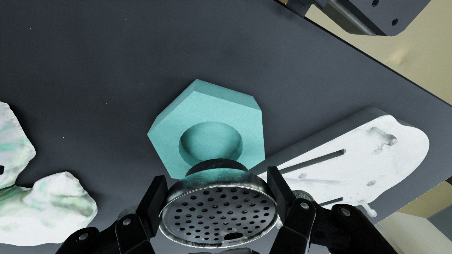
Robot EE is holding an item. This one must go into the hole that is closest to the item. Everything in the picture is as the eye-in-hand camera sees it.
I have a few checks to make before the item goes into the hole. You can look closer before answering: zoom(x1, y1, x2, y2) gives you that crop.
zoom(140, 60, 320, 240)
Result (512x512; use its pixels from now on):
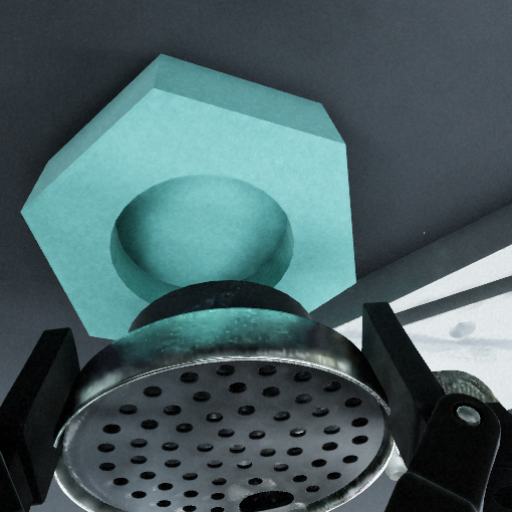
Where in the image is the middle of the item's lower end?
[222, 347]
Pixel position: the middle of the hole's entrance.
[203, 251]
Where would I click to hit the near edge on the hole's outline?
[199, 172]
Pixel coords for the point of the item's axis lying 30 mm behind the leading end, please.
[227, 438]
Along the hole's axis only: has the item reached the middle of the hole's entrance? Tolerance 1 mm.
no
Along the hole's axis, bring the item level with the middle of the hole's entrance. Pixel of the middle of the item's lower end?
[218, 279]
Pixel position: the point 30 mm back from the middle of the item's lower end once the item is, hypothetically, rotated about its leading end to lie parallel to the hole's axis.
[227, 436]
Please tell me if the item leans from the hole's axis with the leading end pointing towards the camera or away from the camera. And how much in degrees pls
towards, 1°
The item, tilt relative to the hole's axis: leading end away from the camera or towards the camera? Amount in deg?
towards, 1°
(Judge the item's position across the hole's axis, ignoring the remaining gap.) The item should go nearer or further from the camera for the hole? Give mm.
Nearer, 14 mm.
